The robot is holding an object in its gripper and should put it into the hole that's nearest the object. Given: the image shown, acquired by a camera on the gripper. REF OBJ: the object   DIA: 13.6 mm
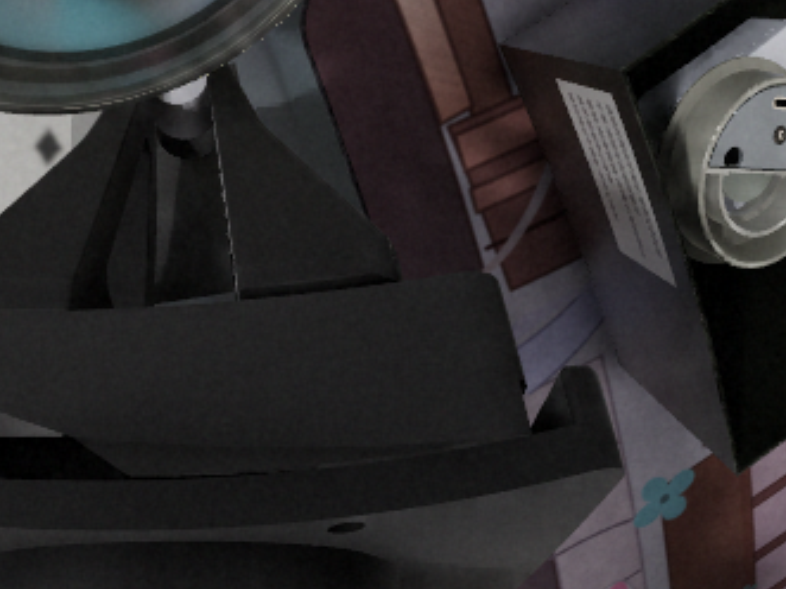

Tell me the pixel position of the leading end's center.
(185,109)
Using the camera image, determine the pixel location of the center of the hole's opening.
(190,127)
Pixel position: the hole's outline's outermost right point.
(224,119)
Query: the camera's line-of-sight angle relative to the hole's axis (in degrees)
23.9°
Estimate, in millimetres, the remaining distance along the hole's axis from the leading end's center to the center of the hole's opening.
15 mm
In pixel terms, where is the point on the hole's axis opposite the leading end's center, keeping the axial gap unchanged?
(184,99)
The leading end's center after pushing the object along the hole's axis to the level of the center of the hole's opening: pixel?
(191,136)
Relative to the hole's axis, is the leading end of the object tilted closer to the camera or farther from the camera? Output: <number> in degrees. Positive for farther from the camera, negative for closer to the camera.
-0.4
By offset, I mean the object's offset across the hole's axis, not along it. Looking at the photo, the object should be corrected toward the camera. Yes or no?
No
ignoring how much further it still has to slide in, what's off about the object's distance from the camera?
it's too close
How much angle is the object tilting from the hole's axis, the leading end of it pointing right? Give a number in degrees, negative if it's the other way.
0.7
